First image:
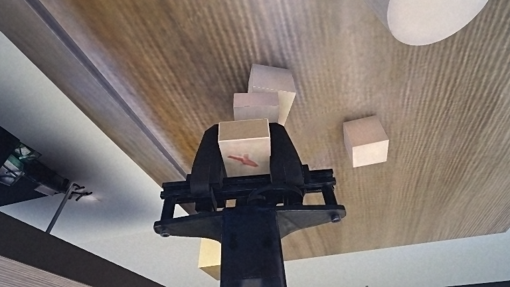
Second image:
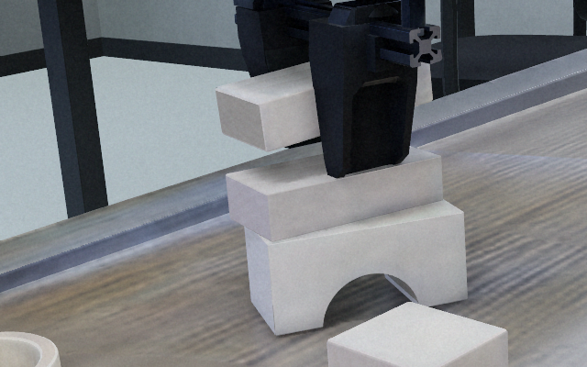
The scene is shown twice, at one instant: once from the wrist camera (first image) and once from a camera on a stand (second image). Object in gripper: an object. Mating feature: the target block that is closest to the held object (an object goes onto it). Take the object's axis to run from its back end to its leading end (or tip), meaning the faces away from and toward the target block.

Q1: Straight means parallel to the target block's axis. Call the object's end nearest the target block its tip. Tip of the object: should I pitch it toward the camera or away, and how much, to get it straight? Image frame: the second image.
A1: Toward, 3.8°
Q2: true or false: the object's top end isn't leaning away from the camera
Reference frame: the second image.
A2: true
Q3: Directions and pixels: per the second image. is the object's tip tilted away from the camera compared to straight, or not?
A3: yes
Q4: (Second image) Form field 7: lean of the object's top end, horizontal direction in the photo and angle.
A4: Left, 3.0°
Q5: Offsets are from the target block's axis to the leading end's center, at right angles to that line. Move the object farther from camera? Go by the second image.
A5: No
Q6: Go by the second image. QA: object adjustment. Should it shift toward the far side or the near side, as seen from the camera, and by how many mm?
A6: Near side, 7.1 mm
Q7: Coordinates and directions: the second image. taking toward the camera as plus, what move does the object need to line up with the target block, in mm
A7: +7.1 mm
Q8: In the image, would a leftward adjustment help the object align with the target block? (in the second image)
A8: No
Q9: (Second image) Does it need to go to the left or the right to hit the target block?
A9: right
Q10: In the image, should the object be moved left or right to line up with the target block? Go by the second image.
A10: Right
